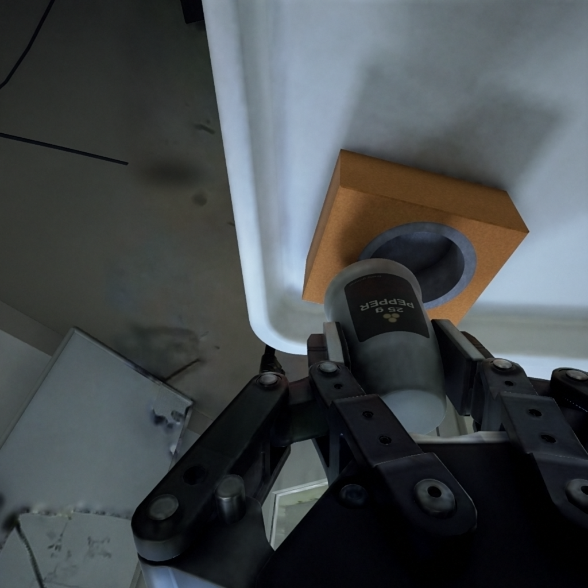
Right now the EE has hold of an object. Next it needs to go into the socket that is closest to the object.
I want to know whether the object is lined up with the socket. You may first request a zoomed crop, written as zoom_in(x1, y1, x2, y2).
zoom_in(190, 140, 540, 490)
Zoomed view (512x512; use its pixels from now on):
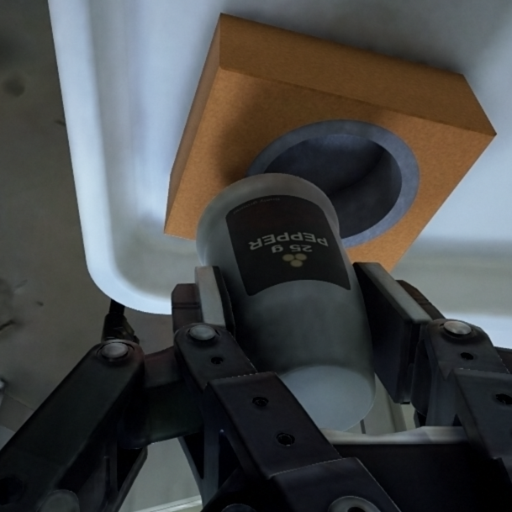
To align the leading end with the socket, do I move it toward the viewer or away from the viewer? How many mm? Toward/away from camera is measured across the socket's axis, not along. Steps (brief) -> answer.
Leading end at (265, 234), socket at (327, 192)
Gap along the axis ≈ 15.1 mm
Pushed straight in, it lands at (263, 203)
Its miss has a component of 3.2 px away from the viewer
Scale that way ≈ 2.17 px/mm
Offset = 3.2 / 2.17 = 1.5 mm
So: 1.5 mm toward
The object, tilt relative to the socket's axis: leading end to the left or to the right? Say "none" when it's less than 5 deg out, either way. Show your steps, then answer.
Leading end at (265, 234)
50 mm back along its center line: (296, 342)
If it were straight, that would be at (273, 363)
The difference has a component of 26.6 px to the right
At about 3.85 px/mm, that's 26.6 / 3.85 = 6.9 mm
Its back end leans asin(6.9 / 50) = 8° that way, so its leading end points to the left
So: left
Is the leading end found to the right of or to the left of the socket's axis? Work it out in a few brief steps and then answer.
Leading end at (265, 234), socket at (327, 192)
Gap along the axis ≈ 15.1 mm
Pushed straight in, it lands at (263, 203)
Its miss has a component of 65.6 px to the left
Scale that way ≈ 2.99 px/mm
Offset = 65.6 / 2.99 = 21.9 mm
So: left
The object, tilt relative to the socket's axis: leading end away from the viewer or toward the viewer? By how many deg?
9 deg away
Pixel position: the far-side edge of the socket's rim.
(331, 240)
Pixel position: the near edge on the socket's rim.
(323, 135)
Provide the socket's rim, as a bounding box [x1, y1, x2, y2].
[257, 134, 401, 241]
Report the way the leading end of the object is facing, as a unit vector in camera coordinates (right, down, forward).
[0.00, -0.55, 0.84]
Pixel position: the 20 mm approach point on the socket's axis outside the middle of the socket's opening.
(335, 233)
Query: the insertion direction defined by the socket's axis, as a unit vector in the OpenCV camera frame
[0.09, -0.69, 0.72]
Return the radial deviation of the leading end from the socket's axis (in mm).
22.0
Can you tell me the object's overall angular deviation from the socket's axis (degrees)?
12
